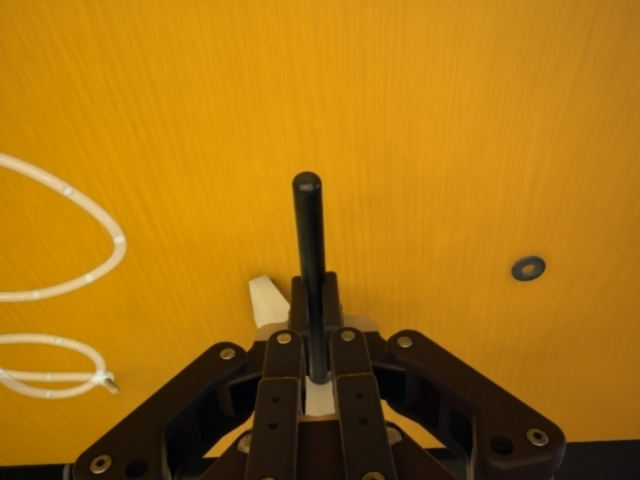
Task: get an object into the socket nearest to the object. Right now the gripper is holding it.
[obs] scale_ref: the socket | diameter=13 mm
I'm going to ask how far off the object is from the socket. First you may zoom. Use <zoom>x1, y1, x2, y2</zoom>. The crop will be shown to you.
<zoom>260, 310, 360, 410</zoom>
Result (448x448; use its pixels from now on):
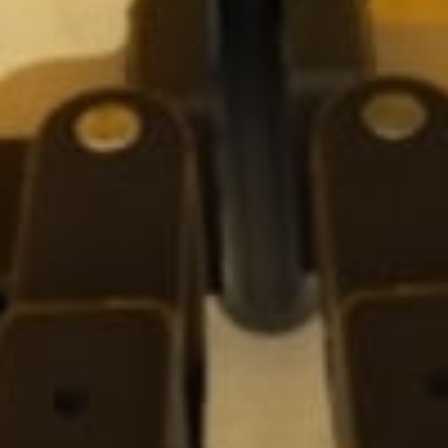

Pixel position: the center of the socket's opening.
[270, 285]

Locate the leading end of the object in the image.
[270, 286]

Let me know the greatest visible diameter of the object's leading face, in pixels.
82

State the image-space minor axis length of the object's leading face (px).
73

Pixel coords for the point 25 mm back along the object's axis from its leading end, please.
[262, 159]

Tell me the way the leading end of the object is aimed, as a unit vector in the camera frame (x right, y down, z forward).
[0.04, 0.71, 0.70]

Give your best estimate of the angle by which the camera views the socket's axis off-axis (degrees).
34.5

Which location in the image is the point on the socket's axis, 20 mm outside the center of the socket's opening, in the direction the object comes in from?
[267, 175]

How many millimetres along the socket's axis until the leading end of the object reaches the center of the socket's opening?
2.2 mm

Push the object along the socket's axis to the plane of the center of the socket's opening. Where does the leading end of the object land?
[271, 297]

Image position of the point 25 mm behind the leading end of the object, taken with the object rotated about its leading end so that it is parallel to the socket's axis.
[266, 146]

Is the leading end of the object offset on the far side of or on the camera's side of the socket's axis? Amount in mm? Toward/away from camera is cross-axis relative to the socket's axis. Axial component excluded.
1.6 mm to the camera's side

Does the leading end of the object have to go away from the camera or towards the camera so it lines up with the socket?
Away

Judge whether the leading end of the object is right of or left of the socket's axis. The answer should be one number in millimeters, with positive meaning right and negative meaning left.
0.0

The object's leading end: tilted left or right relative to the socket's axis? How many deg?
1.2° right

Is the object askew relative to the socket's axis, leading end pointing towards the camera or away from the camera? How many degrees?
3.8° away

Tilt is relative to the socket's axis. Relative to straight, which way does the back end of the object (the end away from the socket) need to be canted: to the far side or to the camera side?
Far side
